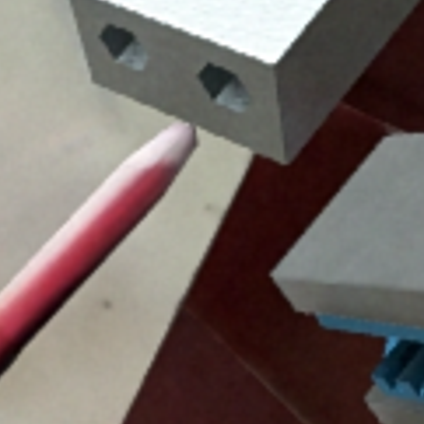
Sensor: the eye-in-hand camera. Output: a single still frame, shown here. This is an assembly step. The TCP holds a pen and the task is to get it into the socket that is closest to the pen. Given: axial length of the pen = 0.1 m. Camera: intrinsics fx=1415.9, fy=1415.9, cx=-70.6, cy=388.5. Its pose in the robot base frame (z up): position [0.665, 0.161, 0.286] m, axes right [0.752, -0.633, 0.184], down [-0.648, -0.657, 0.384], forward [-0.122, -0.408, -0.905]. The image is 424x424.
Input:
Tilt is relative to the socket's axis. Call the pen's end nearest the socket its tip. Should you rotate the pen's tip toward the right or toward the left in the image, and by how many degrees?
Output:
Toward the left, 3°
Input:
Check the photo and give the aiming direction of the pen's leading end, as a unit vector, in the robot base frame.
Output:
[0.90, -0.08, -0.43]
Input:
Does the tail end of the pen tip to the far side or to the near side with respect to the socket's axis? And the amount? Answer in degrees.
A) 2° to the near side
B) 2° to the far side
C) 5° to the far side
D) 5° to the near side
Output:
D
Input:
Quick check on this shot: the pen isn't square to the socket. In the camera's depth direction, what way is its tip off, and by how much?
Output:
Away from the camera, 5°
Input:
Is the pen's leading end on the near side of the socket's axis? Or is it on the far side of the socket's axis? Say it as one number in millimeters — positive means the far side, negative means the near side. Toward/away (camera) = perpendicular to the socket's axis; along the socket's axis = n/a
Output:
-0.2
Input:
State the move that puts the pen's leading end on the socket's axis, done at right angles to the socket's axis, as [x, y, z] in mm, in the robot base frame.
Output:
[-0.1, 0.1, -0.3]
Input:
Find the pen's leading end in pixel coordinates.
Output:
[194, 125]
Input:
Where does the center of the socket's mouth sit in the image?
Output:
[224, 87]
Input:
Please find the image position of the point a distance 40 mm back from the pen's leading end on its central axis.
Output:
[41, 290]
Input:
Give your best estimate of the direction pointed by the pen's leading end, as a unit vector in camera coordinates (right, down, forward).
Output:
[0.65, -0.69, 0.31]
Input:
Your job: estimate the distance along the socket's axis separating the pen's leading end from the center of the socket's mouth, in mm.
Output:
8.8 mm
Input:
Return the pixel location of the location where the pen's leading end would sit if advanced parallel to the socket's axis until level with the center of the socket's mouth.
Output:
[225, 87]
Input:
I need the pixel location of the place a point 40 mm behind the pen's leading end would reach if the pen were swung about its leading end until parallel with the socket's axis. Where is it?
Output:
[46, 304]
